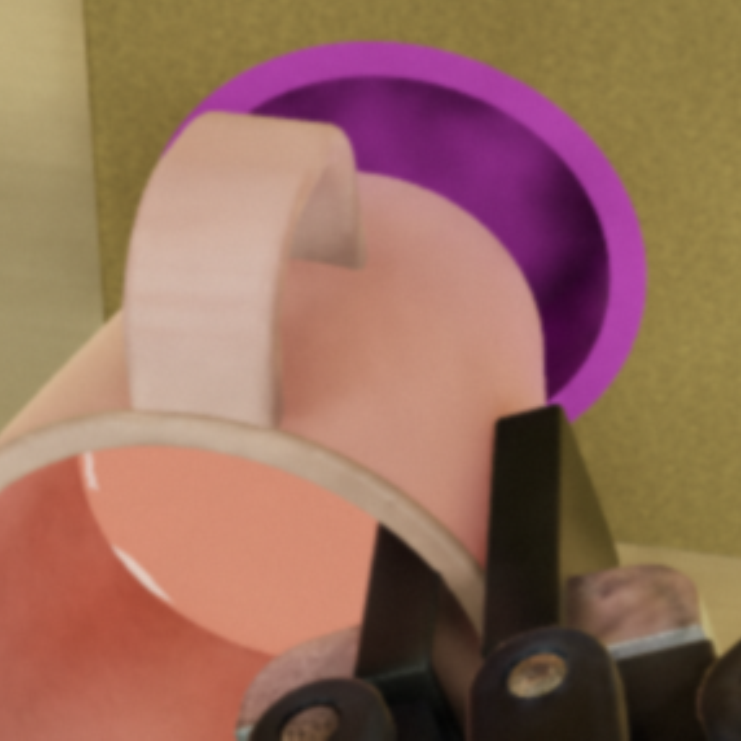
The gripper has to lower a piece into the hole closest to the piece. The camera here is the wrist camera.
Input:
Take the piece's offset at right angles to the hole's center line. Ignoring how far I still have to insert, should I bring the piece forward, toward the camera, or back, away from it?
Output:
I should bring it forward.
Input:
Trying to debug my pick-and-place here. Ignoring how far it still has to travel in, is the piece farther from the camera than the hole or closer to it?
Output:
Farther
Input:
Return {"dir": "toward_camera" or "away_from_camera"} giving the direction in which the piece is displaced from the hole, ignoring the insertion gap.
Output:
{"dir": "away_from_camera"}
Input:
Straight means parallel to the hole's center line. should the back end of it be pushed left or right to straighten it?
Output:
right
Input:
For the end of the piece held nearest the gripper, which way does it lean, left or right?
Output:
left
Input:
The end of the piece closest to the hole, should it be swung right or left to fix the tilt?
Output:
It should be swung left.
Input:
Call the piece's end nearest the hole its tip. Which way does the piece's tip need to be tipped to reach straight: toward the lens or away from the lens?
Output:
Toward the lens, by 2°.
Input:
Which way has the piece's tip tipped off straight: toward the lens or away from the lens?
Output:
Away from the lens, by 2°.
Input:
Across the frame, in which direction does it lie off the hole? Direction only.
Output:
left
